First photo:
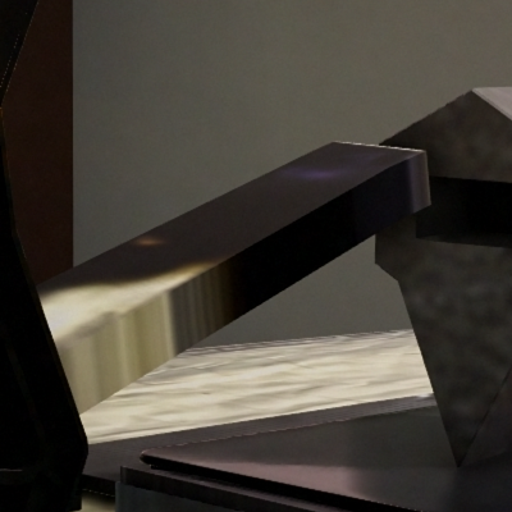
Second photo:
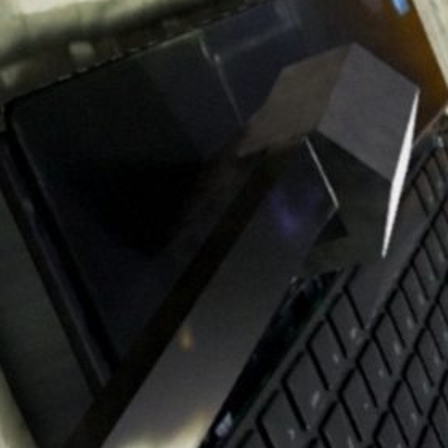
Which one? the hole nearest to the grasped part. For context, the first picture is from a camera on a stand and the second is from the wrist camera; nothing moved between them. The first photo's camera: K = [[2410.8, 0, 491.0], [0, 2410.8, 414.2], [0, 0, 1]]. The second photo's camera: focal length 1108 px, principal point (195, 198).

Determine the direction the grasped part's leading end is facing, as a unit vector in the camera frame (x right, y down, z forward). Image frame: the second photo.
[0.42, -0.58, 0.70]
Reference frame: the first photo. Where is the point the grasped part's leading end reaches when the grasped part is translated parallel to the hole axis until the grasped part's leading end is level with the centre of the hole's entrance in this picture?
(406, 169)
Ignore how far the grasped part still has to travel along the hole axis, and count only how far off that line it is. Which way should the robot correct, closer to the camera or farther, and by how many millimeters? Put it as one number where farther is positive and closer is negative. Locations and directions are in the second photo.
+11.7 mm
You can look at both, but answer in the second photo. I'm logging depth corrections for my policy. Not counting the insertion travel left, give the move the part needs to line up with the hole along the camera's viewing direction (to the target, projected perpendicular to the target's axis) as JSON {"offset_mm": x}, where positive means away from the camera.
{"offset_mm": 11.7}
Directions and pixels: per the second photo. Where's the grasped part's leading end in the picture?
(305, 174)
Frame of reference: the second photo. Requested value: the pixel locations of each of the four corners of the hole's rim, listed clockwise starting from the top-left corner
(270, 178), (313, 164), (350, 236), (307, 248)
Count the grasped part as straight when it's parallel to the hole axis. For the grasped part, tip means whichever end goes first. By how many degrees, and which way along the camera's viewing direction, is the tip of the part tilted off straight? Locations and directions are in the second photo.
9° toward the camera
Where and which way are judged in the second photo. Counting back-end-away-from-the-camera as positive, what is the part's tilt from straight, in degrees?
9 degrees
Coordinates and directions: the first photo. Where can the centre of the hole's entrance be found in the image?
(466, 211)
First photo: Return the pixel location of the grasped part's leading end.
(383, 171)
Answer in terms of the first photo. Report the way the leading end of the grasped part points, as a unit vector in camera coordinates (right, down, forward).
[0.42, -0.33, 0.85]
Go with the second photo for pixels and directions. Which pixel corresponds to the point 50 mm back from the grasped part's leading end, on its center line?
(200, 343)
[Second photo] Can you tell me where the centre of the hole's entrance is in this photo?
(310, 207)
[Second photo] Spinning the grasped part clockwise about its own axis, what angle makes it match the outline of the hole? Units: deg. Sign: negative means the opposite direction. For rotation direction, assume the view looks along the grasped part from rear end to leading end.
-1
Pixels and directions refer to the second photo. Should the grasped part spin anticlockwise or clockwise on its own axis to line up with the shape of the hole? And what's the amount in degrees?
anticlockwise, 1°
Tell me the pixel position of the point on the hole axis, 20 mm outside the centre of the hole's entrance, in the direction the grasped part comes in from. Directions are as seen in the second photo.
(291, 260)
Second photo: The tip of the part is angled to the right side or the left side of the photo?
It is angled to the right side.
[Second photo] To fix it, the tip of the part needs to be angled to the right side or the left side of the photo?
It needs to be angled to the left side.
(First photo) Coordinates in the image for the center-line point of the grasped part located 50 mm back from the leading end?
(212, 261)
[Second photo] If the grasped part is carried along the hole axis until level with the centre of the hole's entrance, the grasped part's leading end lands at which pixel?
(312, 157)
